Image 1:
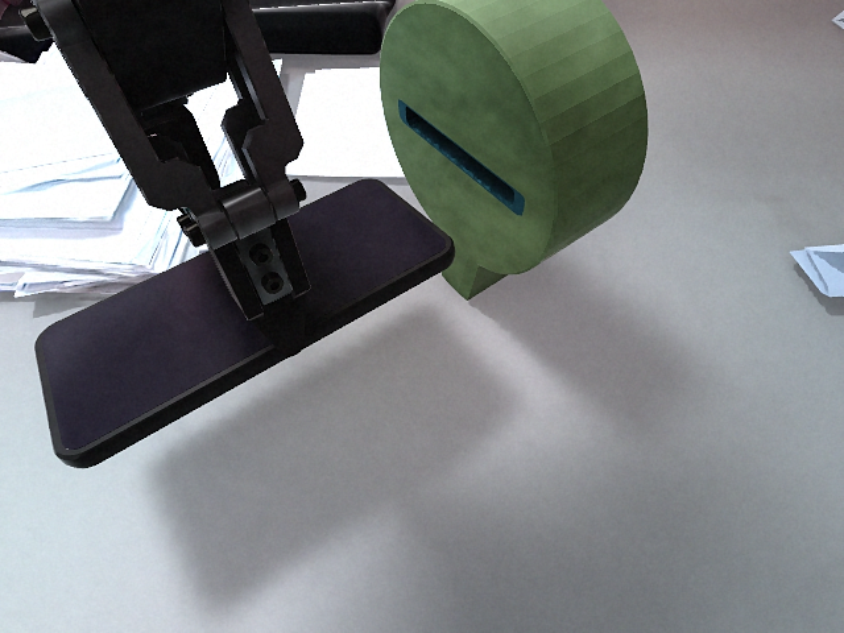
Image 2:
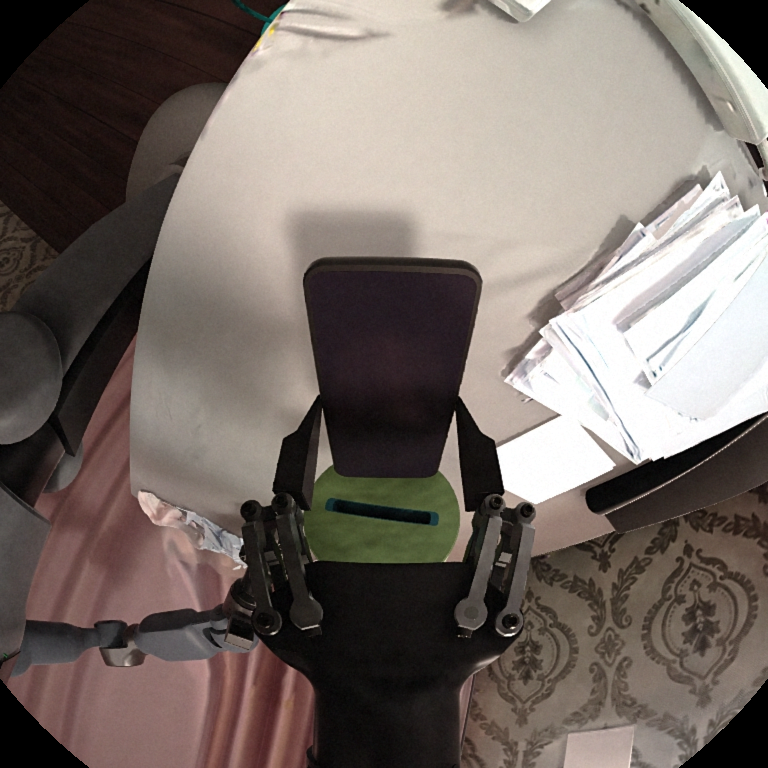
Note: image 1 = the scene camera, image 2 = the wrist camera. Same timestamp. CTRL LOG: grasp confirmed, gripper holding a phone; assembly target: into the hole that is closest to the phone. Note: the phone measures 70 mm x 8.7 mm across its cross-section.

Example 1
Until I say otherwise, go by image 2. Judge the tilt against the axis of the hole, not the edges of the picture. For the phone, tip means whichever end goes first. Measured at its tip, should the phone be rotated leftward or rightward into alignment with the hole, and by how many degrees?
Rightward, 2°

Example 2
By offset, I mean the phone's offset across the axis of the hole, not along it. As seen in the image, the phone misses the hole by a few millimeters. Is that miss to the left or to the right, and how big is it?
To the right, 4.2 mm

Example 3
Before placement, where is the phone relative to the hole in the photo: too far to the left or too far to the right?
It's too far to the right.

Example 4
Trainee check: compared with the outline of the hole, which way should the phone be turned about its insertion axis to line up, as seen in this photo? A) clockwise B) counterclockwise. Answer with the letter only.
A

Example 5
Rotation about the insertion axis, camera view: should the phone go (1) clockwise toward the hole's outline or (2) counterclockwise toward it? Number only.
1

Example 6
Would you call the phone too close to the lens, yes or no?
No

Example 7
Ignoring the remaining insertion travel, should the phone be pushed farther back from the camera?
No.
